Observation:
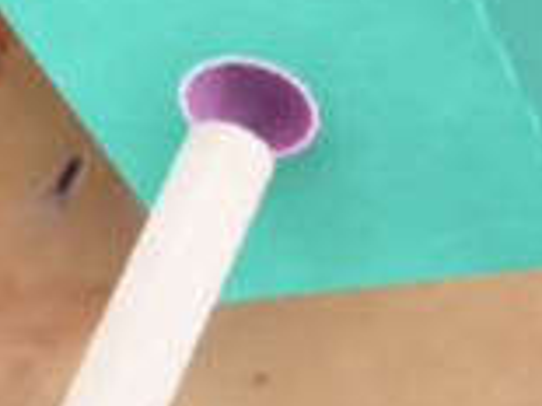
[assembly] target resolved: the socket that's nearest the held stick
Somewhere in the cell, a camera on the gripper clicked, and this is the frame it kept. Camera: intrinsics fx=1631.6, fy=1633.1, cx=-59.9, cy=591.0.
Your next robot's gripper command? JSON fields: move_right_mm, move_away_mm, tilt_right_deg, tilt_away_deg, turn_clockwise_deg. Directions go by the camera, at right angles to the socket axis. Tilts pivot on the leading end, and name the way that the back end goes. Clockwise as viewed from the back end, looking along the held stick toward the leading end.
{"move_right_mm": 0.1, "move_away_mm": 0.6, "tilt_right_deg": 1, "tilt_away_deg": -6, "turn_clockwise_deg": 0}

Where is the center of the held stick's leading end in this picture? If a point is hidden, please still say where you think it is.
(230, 150)

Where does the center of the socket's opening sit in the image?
(248, 108)

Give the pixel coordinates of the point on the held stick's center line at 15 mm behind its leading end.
(185, 256)

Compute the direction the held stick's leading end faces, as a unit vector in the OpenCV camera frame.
[0.39, -0.88, 0.27]

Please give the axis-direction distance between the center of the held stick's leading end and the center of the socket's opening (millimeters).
7

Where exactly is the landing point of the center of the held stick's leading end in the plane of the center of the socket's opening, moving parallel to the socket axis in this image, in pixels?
(248, 105)
